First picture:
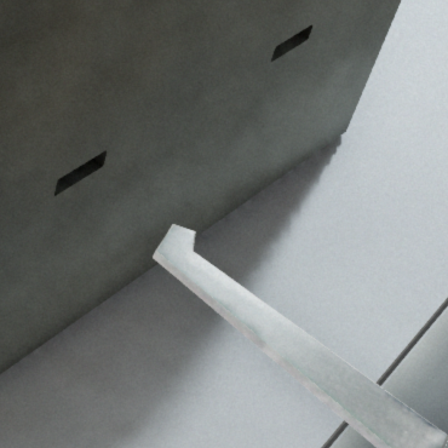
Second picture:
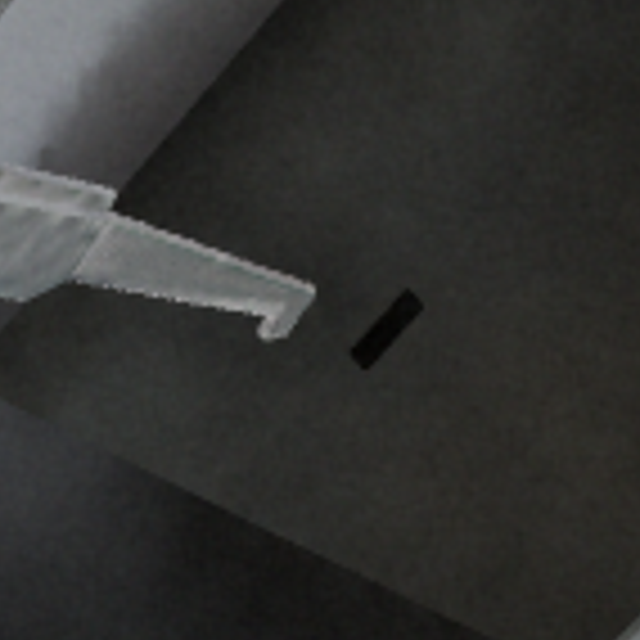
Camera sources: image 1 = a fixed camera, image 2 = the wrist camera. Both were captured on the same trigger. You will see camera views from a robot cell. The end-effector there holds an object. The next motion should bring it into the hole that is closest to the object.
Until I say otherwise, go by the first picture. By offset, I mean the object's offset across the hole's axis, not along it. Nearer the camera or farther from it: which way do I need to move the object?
Nearer the camera.

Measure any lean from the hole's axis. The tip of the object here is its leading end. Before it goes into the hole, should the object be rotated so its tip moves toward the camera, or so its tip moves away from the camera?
It should be rotated so its tip moves away from the camera.

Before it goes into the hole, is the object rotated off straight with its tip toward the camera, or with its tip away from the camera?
It's rotated with its tip toward the camera.
